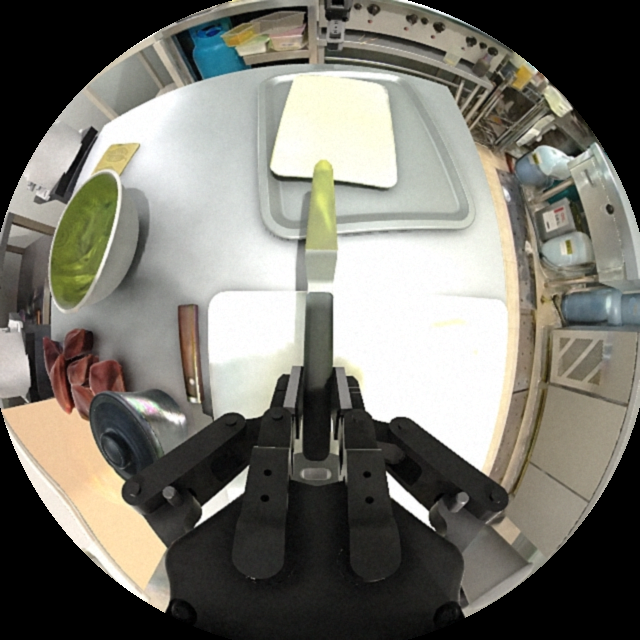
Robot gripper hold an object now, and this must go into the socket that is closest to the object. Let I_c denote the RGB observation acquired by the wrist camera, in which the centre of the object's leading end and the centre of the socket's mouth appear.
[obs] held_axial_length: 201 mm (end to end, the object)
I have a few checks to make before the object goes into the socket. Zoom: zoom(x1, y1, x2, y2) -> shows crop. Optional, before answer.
zoom(230, 360, 390, 520)
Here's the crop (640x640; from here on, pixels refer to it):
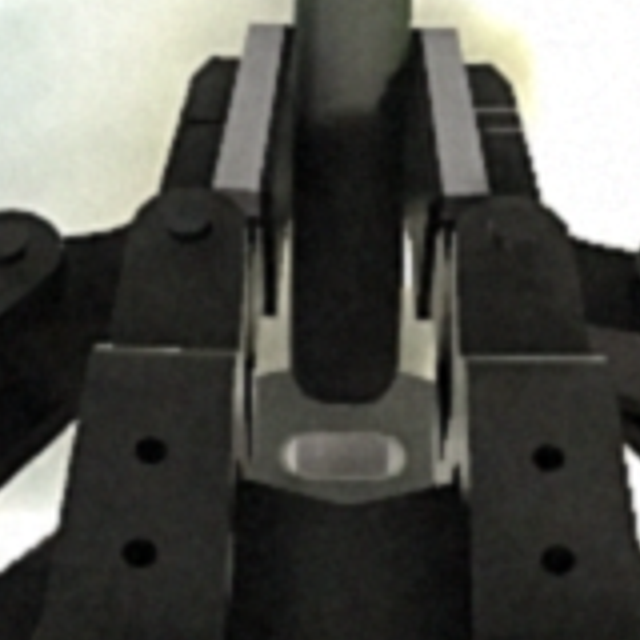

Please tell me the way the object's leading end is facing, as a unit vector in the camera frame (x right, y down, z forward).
[-0.02, 1.00, 0.01]

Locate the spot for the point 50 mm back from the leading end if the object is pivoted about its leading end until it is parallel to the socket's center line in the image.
[349, 104]

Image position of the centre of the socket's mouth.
[341, 455]

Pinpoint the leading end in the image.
[343, 394]

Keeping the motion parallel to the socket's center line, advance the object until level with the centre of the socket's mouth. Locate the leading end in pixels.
[342, 469]

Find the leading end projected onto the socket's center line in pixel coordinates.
[343, 380]

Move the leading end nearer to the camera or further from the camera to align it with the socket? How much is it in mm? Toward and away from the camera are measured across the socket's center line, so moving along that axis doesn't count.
further, 4 mm

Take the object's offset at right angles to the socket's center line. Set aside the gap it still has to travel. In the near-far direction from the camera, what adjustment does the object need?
Move it farther from the camera.
